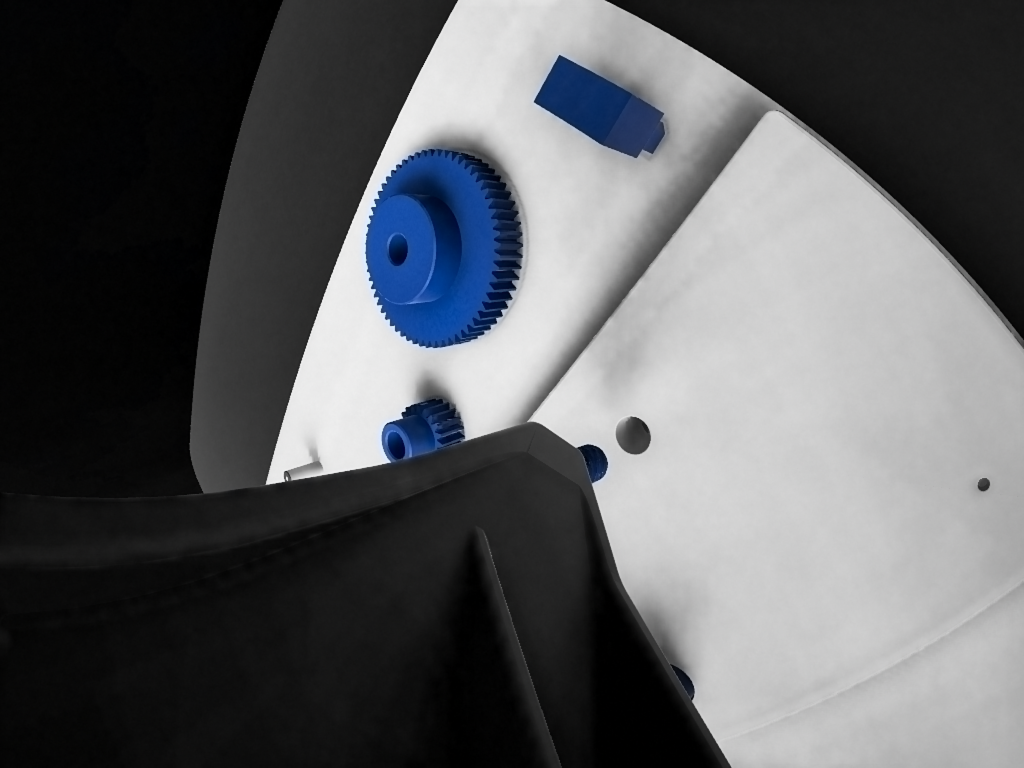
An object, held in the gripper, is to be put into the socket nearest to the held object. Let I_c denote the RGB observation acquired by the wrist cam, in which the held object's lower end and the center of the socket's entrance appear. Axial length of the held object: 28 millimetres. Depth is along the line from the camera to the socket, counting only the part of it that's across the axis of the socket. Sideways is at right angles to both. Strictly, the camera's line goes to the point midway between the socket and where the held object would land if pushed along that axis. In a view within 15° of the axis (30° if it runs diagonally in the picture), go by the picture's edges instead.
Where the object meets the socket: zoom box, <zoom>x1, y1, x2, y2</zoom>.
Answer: <zoom>530, 410, 660, 540</zoom>
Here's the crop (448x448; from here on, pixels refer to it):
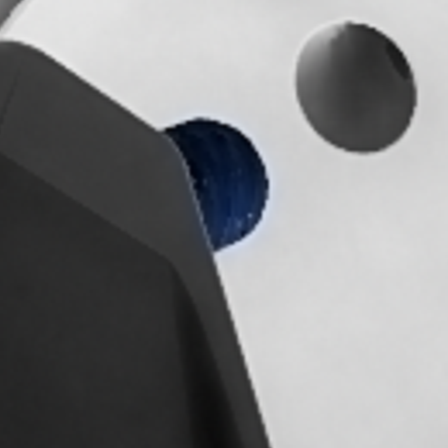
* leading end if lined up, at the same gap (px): (242, 154)
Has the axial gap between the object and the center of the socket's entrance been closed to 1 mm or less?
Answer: no
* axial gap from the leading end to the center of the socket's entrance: 15.0 mm
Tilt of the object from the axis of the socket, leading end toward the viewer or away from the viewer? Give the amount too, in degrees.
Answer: 13° away
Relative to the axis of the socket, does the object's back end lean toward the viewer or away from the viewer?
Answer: toward
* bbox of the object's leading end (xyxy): [146, 117, 269, 248]
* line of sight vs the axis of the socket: 31°
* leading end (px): (207, 183)
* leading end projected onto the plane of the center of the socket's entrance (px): (320, 115)
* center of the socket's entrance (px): (353, 88)
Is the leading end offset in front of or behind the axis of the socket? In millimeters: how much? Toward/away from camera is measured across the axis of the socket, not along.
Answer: 3.4 mm behind
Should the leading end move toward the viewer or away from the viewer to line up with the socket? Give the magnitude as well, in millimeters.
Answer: 3.4 mm toward
